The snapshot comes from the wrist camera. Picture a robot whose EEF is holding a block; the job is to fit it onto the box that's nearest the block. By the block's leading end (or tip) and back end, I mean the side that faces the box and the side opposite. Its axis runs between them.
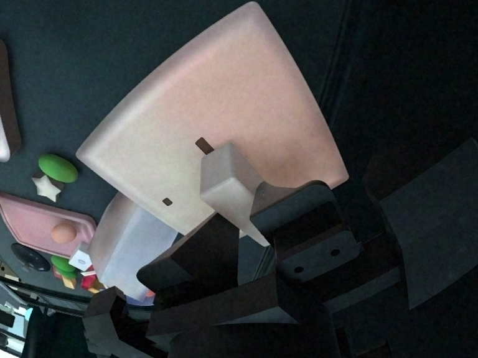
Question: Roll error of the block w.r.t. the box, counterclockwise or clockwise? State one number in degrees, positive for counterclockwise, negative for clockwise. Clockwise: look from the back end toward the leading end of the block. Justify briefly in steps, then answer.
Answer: Across its leading end, its midline runs from (231, 190) to (259, 173)
Matched to the box, that would run from (231, 190) to (259, 173)
So it's rolled about 0°
=> 0
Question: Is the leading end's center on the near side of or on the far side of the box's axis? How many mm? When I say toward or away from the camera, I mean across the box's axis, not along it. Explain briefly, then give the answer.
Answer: Leading end at (245, 182), box at (222, 166)
Gap along the axis ≈ 5.6 mm
Pushed straight on, it lands at (244, 177)
Its miss has a component of 13.7 px to the far side
Scale that way ≈ 1.12 px/mm
Offset = 13.7 / 1.12 = 12.2 mm
=> Far side, 12.2 mm
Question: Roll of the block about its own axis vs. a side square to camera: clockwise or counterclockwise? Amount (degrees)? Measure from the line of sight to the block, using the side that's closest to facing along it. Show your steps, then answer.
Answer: Across its leading end, its midline runs from (231, 190) to (259, 173)
Square to the camera, that would run from (228, 185) to (261, 178)
So it's rolled about 24° counterclockwise
=> Counterclockwise, 24°
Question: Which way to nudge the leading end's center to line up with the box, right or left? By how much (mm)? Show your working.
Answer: Leading end at (245, 182), box at (222, 166)
Gap along the axis ≈ 5.6 mm
Pushed straight on, it lands at (244, 177)
Its miss has a component of 19.1 px right
Scale that way ≈ 1.43 px/mm
Offset = 19.1 / 1.43 = 13.4 mm
=> Left, 13.4 mm
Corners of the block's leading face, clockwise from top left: (198, 159), (229, 139), (282, 200), (256, 213)
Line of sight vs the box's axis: 37°
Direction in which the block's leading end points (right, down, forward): [-0.13, -0.66, 0.74]
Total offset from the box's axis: 18.2 mm
